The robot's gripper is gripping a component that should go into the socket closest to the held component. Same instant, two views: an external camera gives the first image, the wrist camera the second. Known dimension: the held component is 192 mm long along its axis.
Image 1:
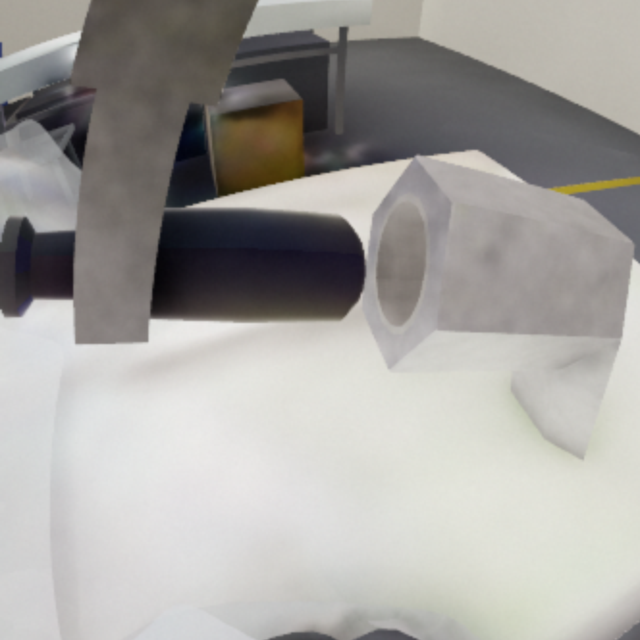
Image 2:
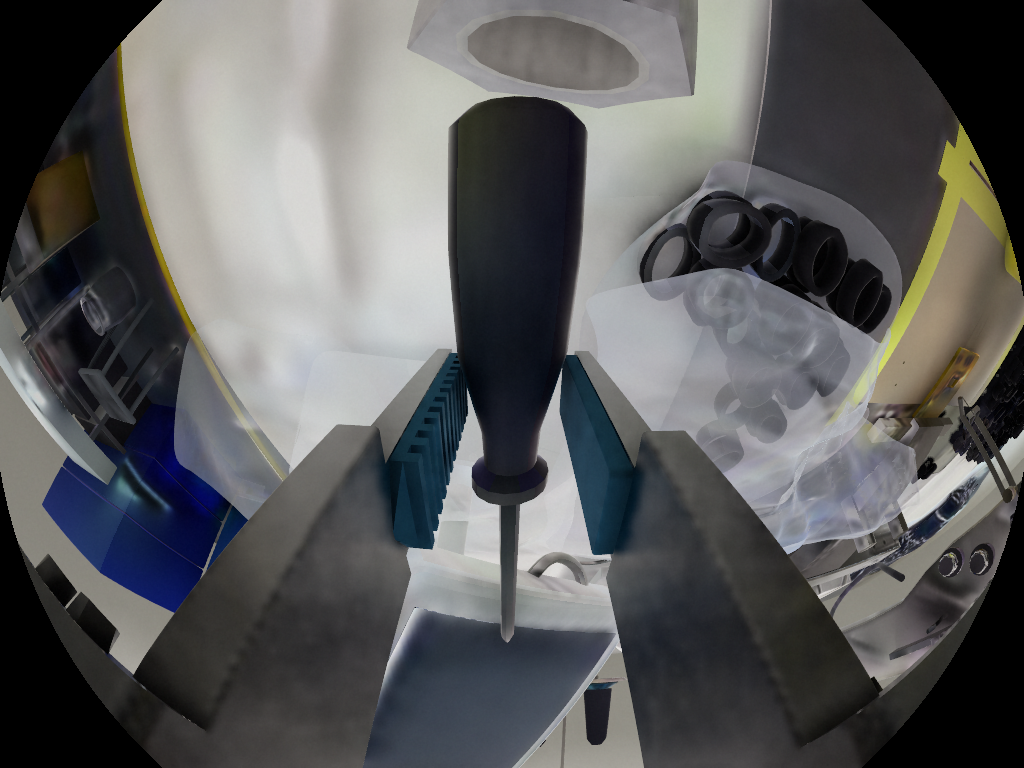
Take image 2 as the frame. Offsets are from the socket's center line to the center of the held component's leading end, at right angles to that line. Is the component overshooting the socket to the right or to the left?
left
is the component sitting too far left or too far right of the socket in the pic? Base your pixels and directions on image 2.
too far left
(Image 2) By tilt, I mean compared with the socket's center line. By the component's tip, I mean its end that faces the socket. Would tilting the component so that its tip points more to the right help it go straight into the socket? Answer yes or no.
yes
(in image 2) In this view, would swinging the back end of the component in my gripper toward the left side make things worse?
No
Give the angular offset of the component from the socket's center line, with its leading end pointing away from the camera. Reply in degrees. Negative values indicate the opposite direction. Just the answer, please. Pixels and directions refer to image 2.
+1
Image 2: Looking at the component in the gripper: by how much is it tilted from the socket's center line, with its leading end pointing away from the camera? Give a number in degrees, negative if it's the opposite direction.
+1
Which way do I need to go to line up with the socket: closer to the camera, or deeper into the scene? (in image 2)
Closer to the camera.
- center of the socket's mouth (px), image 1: (398, 262)
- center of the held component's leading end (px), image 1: (350, 269)
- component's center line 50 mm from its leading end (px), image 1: (164, 266)
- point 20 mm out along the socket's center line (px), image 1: (327, 255)
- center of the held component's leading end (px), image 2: (521, 111)
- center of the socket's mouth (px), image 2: (554, 58)
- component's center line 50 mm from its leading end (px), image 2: (516, 339)
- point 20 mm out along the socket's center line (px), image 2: (541, 146)
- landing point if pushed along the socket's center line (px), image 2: (528, 66)
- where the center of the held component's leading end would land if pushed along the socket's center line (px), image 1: (387, 272)
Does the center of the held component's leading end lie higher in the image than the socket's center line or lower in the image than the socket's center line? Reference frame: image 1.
lower
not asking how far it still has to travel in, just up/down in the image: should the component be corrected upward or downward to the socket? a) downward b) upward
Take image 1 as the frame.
b
